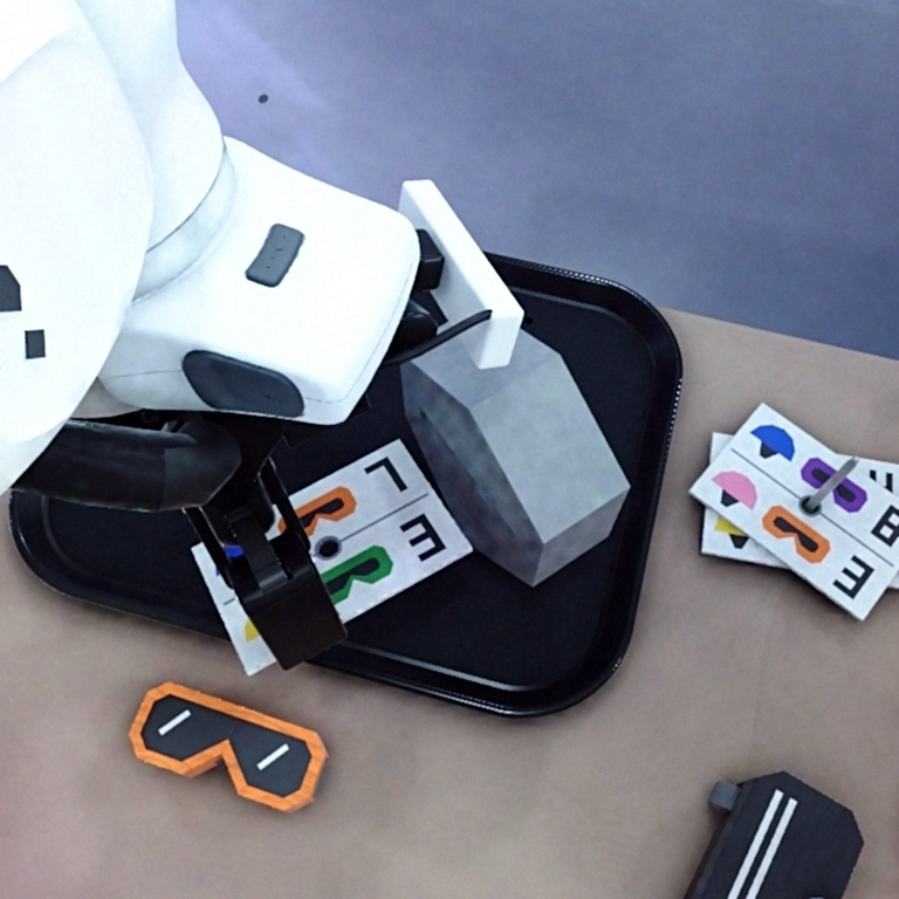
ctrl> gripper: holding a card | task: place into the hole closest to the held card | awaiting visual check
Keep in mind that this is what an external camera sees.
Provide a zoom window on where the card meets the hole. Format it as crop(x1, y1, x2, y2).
crop(20, 180, 560, 720)
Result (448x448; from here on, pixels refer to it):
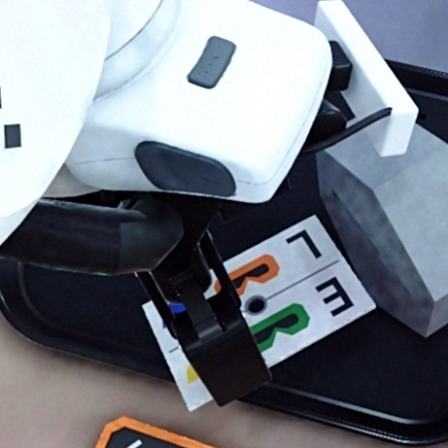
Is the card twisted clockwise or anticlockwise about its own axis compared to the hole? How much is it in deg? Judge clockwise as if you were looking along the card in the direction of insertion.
13° anticlockwise
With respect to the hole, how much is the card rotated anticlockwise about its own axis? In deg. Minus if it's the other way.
+13
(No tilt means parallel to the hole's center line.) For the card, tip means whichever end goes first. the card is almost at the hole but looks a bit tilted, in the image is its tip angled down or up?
its tip is angled down.
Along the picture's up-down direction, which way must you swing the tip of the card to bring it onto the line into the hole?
Upward
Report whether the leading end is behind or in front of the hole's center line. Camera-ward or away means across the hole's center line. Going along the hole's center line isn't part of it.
Behind
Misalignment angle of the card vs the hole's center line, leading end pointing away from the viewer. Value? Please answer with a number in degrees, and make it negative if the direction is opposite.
-3
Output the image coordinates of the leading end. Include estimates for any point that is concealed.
(344, 259)
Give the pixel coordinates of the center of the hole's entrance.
(370, 242)
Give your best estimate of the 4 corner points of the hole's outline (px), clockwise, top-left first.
(331, 187), (411, 295), (410, 300), (332, 193)
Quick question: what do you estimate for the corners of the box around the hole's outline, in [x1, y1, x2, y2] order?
[331, 187, 411, 300]
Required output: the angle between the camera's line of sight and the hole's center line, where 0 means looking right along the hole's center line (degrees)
77
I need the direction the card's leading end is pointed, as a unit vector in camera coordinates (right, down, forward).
[0.87, -0.46, 0.18]
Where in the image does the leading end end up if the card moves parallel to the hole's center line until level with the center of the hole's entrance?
(366, 245)
